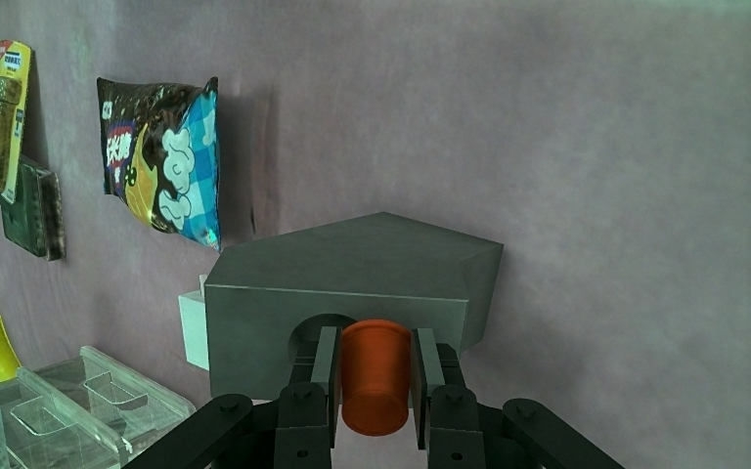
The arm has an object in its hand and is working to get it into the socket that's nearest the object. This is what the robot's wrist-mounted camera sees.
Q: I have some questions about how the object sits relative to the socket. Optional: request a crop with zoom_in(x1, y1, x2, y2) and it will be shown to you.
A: zoom_in(260, 179, 550, 469)
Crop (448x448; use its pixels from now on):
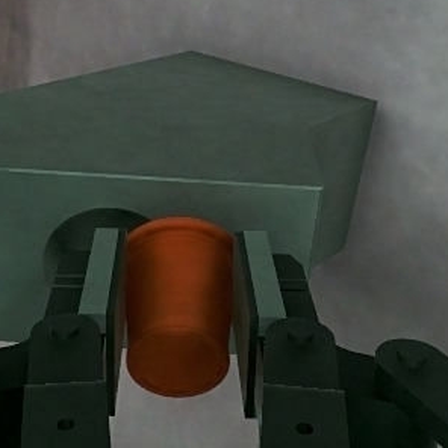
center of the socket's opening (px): (110, 265)
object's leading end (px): (179, 266)
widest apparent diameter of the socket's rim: 136 px
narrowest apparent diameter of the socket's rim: 111 px
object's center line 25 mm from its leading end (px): (178, 350)
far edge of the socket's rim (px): (107, 319)
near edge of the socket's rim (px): (113, 207)
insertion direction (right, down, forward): [0.00, -0.41, 0.91]
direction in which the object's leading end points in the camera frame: [0.01, -0.54, 0.84]
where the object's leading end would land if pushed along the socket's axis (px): (179, 248)
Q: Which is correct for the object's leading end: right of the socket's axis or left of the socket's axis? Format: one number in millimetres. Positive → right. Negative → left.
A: 16
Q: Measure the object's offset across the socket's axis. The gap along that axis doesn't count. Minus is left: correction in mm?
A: -16 mm
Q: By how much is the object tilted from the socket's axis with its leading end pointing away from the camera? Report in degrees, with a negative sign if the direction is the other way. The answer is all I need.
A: -9
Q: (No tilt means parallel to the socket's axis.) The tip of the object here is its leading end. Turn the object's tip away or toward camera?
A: away
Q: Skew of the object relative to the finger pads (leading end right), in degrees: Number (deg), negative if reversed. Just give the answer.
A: 1
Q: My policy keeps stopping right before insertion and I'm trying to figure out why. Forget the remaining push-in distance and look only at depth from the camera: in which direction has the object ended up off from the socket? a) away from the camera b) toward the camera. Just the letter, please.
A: b
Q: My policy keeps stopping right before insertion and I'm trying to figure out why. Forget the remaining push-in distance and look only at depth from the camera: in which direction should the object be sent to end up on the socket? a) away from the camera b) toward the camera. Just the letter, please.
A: a
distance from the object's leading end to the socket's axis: 18 mm
